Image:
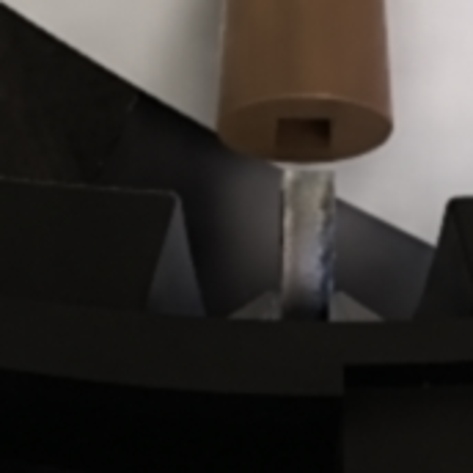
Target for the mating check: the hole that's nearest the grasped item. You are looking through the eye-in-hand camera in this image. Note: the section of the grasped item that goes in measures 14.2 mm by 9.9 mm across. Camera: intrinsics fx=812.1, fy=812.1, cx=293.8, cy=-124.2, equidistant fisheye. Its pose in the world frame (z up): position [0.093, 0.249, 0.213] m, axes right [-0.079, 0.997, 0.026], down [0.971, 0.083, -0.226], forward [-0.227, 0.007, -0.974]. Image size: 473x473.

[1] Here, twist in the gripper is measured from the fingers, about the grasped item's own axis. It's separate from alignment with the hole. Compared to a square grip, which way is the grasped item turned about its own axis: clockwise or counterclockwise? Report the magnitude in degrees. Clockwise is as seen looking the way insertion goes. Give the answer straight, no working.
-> Clockwise, 2.6°

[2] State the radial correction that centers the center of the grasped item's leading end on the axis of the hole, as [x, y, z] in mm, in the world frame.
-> [0.8, -0.5, -1.5]

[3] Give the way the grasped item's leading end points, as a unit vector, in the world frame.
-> [-0.98, -0.05, -0.20]

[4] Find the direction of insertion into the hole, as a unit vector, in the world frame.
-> [-0.88, -0.05, -0.46]

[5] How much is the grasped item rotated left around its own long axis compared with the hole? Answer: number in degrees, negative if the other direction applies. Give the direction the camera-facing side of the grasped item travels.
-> 0.3

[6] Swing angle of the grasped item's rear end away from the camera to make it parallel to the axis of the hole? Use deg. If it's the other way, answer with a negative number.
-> -16.2

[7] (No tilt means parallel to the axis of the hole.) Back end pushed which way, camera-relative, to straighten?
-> Toward the camera.

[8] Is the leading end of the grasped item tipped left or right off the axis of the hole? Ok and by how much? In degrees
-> Right, 1.1°

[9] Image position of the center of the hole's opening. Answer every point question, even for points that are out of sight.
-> [304, 133]

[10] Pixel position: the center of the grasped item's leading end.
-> [307, 171]

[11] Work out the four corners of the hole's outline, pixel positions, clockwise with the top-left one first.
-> [276, 117], [336, 118], [330, 148], [274, 147]

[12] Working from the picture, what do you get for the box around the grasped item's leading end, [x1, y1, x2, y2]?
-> [282, 168, 334, 173]

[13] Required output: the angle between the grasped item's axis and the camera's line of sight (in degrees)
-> 86.4°

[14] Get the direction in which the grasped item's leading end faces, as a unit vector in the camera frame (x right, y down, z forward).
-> [0.02, -0.91, 0.41]

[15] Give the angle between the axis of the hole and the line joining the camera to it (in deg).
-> 67.5°

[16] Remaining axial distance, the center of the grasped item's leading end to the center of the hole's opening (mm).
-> 9.1 mm

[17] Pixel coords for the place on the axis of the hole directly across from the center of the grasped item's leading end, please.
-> [304, 174]

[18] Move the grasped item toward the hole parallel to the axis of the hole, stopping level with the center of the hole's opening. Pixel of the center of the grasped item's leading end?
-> [307, 130]

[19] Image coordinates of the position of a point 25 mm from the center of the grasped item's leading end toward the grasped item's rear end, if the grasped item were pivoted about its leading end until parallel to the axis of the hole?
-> [307, 290]
